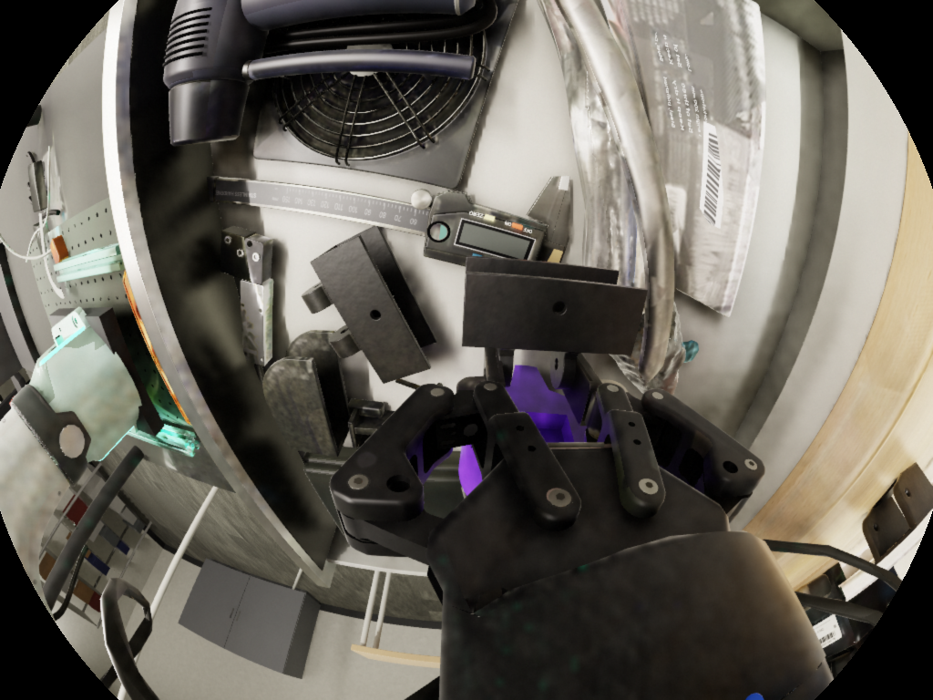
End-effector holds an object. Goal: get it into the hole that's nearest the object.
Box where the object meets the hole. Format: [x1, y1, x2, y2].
[380, 220, 690, 530]
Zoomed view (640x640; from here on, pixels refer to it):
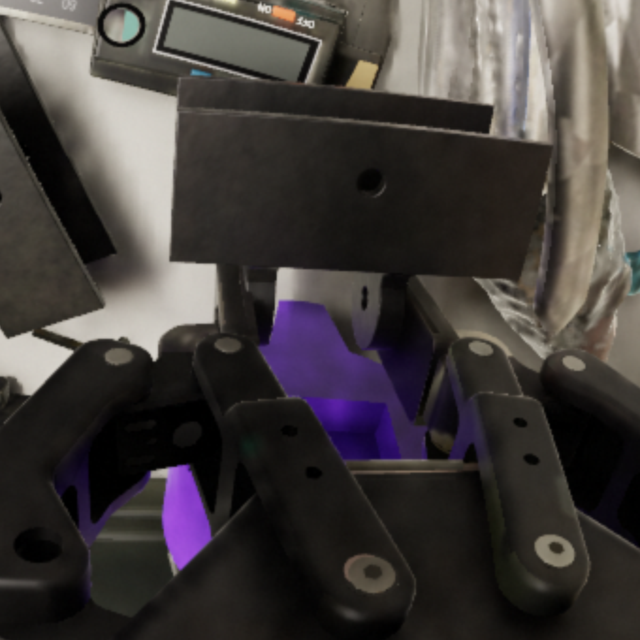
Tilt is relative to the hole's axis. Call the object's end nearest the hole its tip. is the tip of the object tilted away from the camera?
no
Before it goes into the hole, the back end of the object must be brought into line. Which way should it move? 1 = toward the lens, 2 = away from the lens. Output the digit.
1
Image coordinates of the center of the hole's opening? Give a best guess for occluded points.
(324, 432)
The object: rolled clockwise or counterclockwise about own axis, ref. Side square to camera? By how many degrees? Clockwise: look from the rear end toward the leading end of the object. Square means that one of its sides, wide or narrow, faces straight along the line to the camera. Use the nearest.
Counterclockwise, 14 degrees
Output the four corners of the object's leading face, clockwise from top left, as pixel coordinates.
(233, 323), (375, 329), (386, 355), (236, 350)
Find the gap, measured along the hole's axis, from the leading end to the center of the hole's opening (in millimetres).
20 mm
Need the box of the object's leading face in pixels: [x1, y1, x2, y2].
[233, 323, 386, 355]
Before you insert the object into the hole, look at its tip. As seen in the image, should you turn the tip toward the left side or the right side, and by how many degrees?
The left side, 4 degrees
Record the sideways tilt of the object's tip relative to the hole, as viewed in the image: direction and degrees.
Right, 4°
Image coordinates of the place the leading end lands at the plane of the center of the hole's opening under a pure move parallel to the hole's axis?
(292, 402)
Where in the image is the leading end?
(309, 340)
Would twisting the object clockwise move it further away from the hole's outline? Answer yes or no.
No
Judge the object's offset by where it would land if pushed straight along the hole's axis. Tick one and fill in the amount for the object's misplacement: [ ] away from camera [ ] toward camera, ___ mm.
Away from camera, 8 mm
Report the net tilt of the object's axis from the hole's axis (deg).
5 degrees
